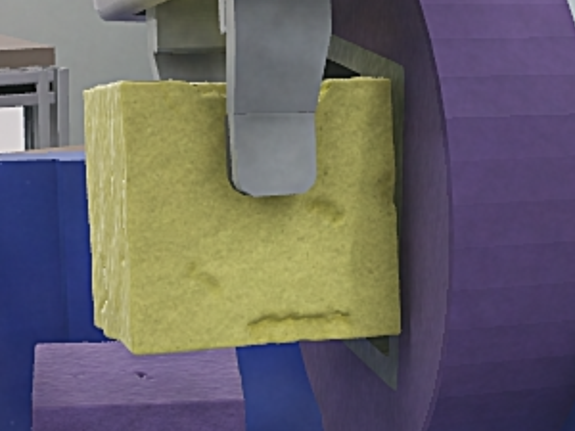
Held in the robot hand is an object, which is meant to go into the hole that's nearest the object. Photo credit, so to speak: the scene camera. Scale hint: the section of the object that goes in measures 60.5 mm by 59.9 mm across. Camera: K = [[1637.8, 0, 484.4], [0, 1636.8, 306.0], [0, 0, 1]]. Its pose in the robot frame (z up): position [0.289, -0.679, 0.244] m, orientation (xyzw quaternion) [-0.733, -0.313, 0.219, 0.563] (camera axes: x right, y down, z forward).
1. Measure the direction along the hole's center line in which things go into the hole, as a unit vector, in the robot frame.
[0.39, 0.92, 0.00]
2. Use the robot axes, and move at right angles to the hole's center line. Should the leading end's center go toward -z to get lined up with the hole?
yes
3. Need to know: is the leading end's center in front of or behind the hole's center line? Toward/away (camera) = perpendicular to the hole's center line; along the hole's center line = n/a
in front
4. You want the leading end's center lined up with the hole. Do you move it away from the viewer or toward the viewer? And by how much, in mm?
away, 13.1 mm
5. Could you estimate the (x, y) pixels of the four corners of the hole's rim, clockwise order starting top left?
(314, 51), (394, 89), (389, 361), (312, 290)
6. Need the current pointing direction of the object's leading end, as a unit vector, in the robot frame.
[0.40, 0.92, 0.00]
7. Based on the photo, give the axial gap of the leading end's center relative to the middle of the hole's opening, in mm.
1.4 mm
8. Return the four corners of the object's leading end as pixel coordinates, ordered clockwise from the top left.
(322, 83), (395, 75), (404, 336), (331, 310)
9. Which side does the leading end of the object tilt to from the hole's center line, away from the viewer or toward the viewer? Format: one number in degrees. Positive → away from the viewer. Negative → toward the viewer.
0
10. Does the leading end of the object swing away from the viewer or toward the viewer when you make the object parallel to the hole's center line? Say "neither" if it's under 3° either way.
neither
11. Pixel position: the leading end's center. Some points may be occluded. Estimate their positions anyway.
(360, 202)
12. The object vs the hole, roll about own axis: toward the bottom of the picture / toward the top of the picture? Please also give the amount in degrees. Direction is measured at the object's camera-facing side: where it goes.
up, 10°
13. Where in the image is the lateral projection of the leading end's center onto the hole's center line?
(344, 199)
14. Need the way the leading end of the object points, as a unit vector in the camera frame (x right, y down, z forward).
[0.93, -0.07, 0.36]
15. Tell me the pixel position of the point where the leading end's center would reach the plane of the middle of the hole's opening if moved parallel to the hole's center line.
(365, 201)
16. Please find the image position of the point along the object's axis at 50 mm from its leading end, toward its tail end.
(157, 211)
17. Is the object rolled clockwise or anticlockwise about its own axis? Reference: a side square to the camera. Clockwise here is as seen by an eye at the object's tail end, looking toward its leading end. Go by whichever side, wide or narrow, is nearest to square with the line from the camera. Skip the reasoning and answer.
clockwise
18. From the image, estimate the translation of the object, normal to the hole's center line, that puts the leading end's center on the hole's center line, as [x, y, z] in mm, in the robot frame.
[-11.9, 5.1, -2.0]
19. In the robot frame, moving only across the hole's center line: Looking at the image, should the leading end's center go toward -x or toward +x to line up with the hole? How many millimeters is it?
-x, 11.9 mm
